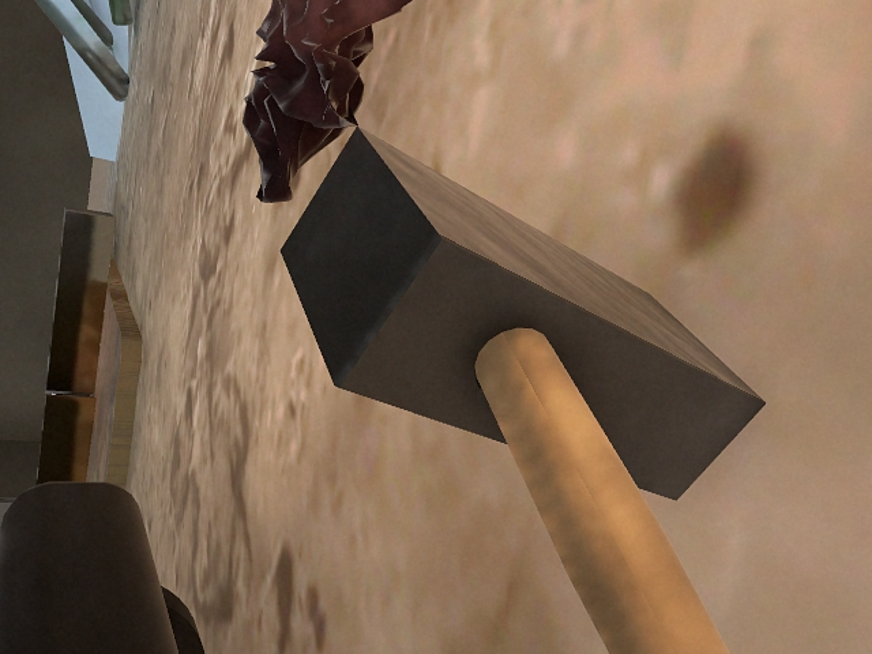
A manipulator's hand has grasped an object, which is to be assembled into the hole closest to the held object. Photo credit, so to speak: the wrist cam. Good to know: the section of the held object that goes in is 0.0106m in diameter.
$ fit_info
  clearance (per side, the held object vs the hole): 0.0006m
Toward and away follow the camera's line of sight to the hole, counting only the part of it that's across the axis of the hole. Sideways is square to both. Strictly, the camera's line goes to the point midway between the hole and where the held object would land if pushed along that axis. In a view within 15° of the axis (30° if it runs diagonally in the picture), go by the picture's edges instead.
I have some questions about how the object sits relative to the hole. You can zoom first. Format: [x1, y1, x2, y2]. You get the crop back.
[390, 230, 780, 620]
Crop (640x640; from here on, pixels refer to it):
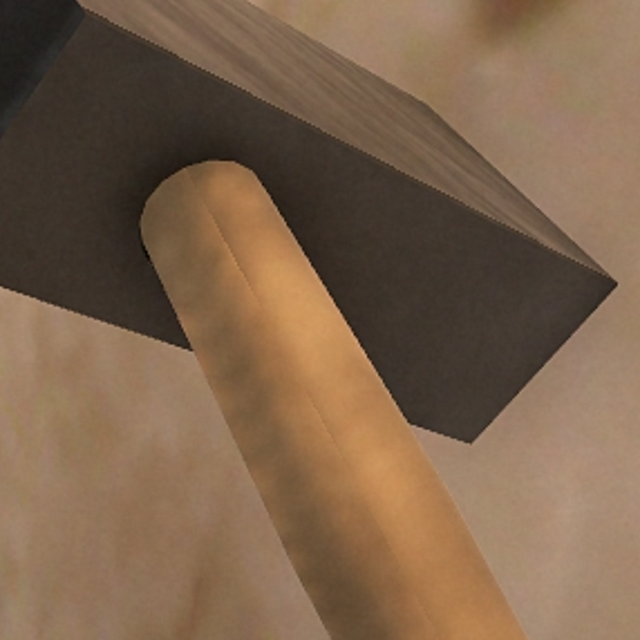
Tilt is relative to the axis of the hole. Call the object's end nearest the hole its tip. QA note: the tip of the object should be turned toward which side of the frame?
Left
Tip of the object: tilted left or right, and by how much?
Right by 5°
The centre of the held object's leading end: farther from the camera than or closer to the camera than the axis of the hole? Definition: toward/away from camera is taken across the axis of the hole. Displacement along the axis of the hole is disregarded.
closer
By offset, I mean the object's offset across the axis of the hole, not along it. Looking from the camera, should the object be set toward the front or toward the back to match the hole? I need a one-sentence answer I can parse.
It should be set toward the back.
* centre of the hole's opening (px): [204, 221]
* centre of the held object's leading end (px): [203, 213]
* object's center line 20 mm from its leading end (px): [296, 389]
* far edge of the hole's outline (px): [232, 260]
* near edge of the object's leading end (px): [174, 173]
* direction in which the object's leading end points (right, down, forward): [-0.25, -0.58, 0.78]
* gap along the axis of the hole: 2.4 mm
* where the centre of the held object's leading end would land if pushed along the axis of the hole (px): [190, 197]
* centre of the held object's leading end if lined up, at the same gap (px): [216, 238]
